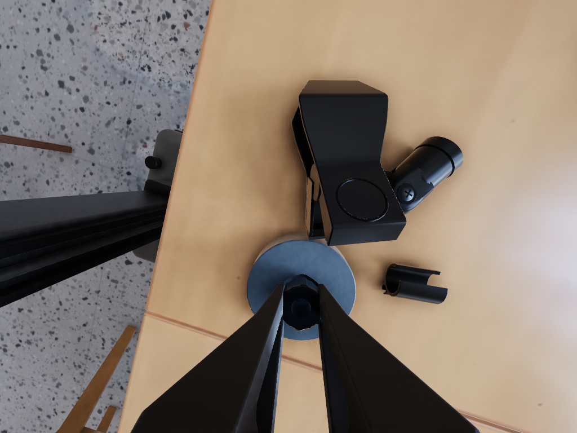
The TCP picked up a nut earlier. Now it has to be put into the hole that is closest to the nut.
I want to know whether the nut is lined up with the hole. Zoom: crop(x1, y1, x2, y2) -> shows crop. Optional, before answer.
crop(250, 250, 350, 350)
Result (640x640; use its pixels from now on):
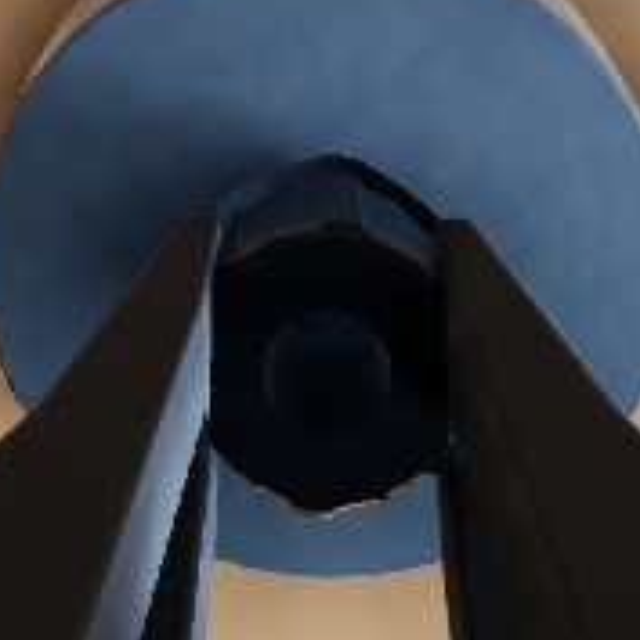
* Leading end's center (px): [326, 295]
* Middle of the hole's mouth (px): [324, 274]
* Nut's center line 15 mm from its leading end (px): [327, 369]
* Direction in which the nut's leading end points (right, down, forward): [0.06, 0.01, 1.00]
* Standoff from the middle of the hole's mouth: 6.7 mm
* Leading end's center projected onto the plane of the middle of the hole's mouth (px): [325, 254]
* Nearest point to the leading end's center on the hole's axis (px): [325, 315]
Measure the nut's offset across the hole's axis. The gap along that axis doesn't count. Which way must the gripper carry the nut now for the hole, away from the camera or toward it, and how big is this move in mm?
Away from the camera, 1.9 mm.
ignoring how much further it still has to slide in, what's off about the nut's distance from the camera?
it's too close
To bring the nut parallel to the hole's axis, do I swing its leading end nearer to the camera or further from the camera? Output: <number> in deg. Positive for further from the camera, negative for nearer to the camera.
-11
